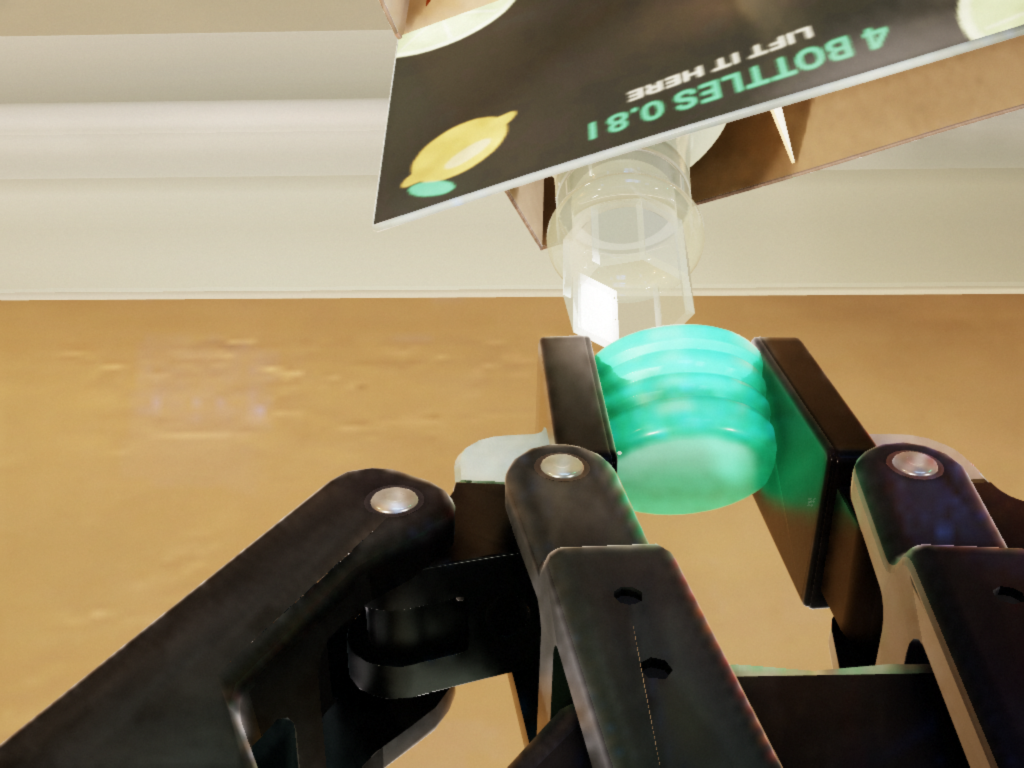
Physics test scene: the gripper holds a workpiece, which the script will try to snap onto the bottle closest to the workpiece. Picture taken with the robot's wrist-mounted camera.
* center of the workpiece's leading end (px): (671, 372)
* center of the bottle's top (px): (629, 304)
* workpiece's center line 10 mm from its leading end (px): (679, 433)
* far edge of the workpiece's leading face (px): (673, 417)
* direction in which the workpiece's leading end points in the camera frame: [-0.03, -0.85, 0.53]
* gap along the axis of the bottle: 17.3 mm
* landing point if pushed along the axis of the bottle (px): (664, 292)
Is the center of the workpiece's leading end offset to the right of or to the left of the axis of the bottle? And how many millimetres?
5.4 mm right
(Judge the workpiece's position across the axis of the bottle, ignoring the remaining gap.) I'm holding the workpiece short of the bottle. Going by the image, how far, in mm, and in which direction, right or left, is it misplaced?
5.4 mm, right
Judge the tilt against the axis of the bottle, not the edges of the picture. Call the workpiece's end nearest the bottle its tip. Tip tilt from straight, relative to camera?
13° toward the camera.
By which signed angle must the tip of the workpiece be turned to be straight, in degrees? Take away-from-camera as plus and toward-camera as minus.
+13°
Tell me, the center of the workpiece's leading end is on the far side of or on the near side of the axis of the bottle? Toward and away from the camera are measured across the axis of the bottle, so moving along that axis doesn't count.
near side
